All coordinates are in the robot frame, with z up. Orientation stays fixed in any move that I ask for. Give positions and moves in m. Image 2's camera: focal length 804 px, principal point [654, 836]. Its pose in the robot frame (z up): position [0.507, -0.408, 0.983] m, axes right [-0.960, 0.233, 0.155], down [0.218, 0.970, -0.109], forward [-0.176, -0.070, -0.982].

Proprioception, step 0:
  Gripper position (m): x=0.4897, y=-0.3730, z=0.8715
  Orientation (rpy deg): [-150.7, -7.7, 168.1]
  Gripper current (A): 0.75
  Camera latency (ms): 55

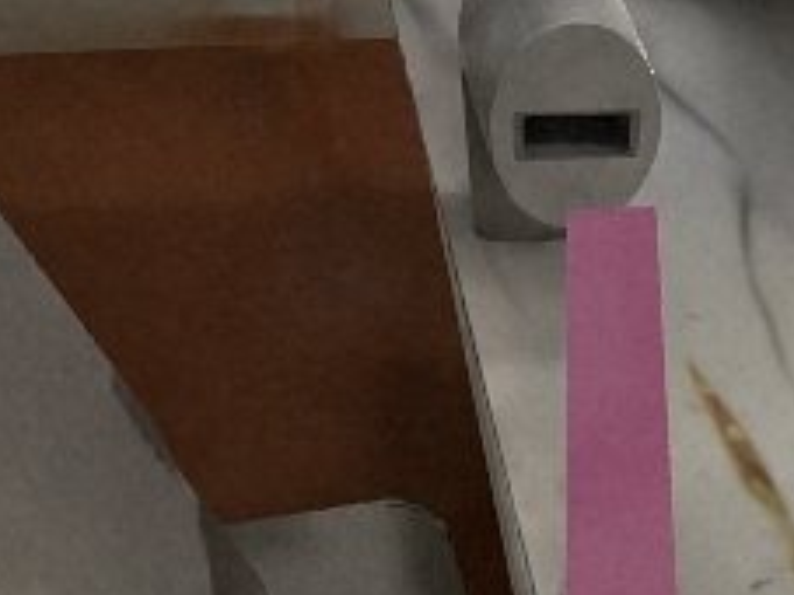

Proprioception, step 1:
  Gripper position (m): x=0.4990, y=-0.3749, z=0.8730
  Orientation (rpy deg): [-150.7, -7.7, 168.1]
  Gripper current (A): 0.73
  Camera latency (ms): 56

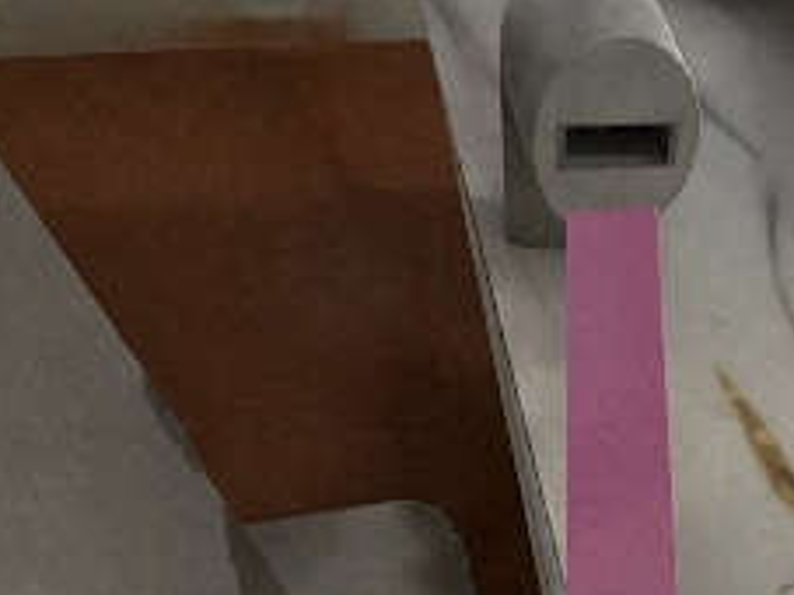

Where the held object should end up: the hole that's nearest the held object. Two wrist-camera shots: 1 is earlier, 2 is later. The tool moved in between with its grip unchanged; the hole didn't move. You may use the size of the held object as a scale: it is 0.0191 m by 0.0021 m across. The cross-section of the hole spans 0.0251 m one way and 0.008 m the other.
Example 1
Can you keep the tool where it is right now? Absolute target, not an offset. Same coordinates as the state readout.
x=0.4990, y=-0.3749, z=0.8730
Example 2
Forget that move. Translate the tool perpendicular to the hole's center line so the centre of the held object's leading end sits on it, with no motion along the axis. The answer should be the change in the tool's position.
x=-0.0097, y=0.0015, z=-0.0058
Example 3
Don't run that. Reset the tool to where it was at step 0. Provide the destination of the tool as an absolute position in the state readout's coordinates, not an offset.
x=0.4897, y=-0.3730, z=0.8715
